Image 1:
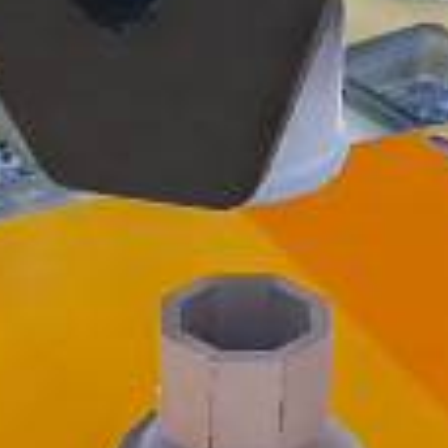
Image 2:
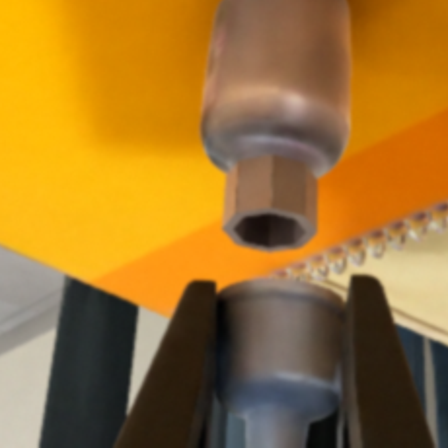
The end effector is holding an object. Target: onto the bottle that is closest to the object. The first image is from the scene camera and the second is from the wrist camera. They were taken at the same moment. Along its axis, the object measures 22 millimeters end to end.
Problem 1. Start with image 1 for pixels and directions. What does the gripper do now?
Shift the object 2 mm right and 2 mm towards the camera. Then push it straight on.

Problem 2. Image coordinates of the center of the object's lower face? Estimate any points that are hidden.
(224, 151)

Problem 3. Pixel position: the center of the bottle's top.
(246, 316)

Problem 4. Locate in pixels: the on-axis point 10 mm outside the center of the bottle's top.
(251, 194)

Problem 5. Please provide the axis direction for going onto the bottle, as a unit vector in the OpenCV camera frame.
[-0.10, 0.90, 0.43]

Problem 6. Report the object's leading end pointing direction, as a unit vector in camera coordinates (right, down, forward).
[-0.10, 0.90, 0.43]

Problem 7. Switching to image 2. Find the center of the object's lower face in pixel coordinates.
(279, 305)

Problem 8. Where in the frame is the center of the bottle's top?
(269, 231)

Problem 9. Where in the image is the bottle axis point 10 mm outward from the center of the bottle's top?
(266, 298)

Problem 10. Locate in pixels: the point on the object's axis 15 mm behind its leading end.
(275, 420)

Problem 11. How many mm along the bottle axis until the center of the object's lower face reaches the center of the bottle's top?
12 mm

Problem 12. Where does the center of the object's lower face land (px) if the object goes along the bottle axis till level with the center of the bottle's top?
(281, 222)

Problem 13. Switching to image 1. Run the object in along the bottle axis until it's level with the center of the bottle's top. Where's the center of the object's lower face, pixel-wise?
(218, 297)

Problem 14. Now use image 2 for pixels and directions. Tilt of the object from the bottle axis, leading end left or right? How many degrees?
0°
